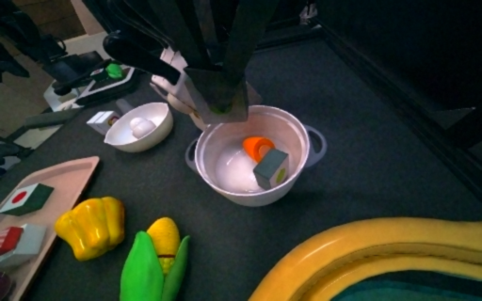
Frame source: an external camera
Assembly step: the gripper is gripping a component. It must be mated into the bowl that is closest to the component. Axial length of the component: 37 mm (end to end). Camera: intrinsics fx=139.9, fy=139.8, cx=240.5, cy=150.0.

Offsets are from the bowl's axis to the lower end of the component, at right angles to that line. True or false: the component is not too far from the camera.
False
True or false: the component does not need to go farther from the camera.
True
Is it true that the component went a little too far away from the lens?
Yes
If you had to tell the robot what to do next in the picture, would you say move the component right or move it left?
I'd say move it right.
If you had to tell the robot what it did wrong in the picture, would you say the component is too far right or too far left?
I'd say it's too far left.
